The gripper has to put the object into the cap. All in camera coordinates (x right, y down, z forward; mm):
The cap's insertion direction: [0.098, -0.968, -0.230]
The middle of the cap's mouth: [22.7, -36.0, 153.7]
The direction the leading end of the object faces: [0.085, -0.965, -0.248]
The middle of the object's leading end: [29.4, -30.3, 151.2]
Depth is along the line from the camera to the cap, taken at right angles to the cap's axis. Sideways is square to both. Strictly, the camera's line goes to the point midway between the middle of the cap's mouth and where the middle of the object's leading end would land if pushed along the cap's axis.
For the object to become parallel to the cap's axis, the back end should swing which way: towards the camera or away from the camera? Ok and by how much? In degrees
Towards, 1 degree
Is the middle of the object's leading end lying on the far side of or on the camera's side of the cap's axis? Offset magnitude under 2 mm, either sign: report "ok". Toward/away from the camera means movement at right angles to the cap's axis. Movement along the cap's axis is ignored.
Camera's side
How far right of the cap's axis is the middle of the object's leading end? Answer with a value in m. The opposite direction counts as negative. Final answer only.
0.0077
